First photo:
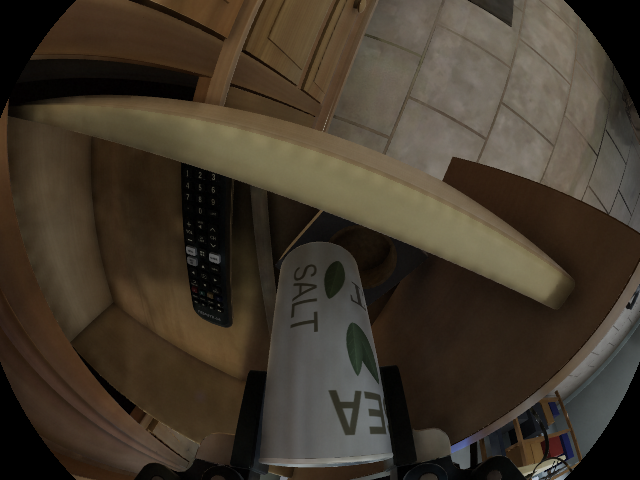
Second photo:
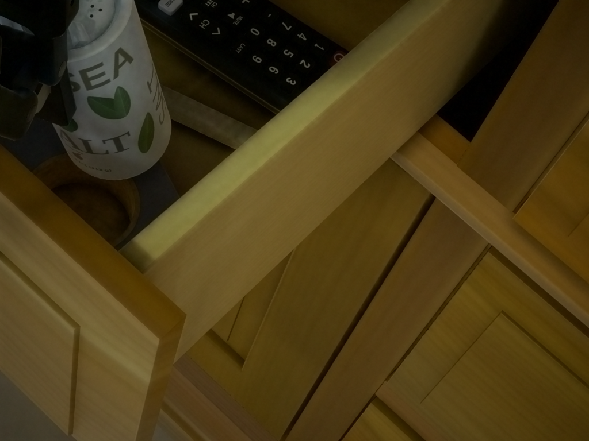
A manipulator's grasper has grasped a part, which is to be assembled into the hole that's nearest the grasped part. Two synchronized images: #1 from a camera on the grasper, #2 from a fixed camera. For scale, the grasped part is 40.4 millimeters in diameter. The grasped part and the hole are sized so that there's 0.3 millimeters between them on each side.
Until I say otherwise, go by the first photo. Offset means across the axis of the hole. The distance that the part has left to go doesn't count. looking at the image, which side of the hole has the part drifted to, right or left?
left
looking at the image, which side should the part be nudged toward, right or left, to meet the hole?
right
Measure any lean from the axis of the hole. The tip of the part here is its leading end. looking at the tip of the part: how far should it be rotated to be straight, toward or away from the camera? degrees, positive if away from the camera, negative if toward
+8°
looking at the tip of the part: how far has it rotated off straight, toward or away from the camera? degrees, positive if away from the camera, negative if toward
-8°
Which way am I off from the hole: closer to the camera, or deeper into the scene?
Closer to the camera.
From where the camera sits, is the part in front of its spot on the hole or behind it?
in front
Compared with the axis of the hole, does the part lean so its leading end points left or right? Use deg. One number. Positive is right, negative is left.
-13
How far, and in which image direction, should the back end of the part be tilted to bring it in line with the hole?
13° to the left
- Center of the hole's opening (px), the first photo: [360, 259]
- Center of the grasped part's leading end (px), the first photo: [319, 271]
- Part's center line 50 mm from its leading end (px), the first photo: [322, 357]
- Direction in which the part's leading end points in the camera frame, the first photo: [-0.03, -0.55, 0.83]
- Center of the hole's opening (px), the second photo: [80, 202]
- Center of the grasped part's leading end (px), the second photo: [118, 132]
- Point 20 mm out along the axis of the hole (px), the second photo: [82, 176]
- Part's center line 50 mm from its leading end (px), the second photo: [91, 68]
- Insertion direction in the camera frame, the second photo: [-0.20, 0.47, 0.86]
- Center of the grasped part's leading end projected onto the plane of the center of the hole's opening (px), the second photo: [114, 165]
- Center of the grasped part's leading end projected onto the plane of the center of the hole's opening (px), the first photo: [326, 251]
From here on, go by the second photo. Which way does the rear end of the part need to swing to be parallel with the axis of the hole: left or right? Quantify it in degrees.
Right, 13°
